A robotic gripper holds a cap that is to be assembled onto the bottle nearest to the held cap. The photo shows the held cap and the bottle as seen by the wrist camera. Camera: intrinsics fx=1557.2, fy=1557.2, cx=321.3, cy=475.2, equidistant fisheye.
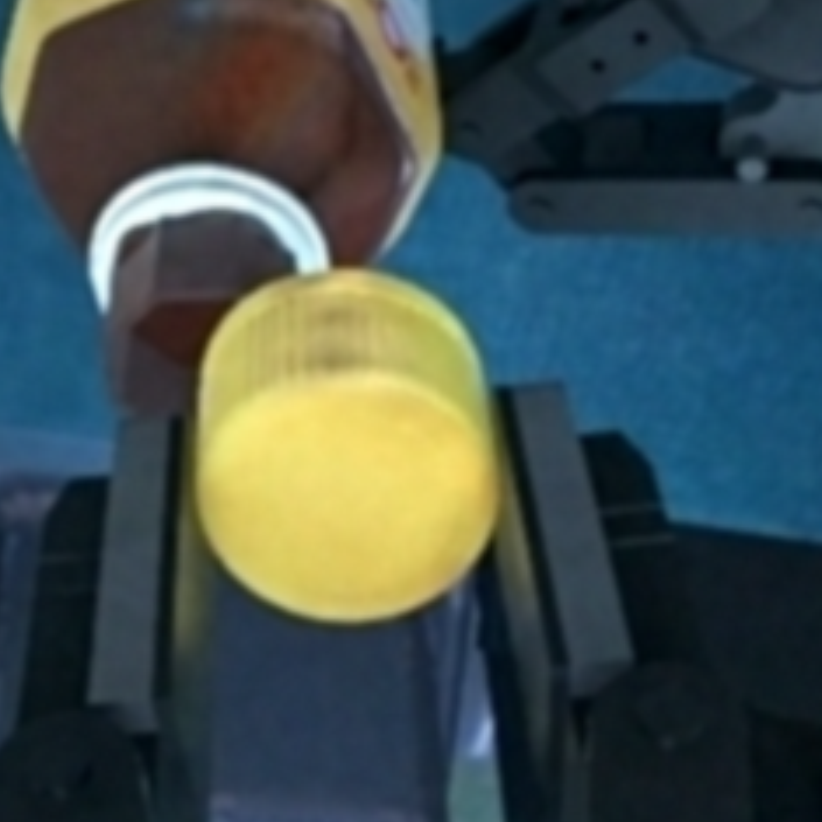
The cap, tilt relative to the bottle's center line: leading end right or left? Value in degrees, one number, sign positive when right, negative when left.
+0.6
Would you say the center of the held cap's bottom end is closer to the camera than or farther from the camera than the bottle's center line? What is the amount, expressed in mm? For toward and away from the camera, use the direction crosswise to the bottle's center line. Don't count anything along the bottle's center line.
11 mm closer
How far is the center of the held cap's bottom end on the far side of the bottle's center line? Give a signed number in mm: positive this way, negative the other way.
-11
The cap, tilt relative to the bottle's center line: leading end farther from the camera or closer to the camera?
Farther
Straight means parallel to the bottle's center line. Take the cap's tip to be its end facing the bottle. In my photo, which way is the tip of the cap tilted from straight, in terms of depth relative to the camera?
Away from the camera
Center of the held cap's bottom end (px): (338, 395)
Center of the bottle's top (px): (202, 368)
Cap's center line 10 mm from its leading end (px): (340, 451)
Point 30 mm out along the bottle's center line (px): (192, 552)
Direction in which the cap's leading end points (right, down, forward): [-0.02, -0.59, 0.81]
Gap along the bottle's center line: 19 mm
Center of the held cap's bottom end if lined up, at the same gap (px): (196, 476)
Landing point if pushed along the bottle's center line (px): (333, 290)
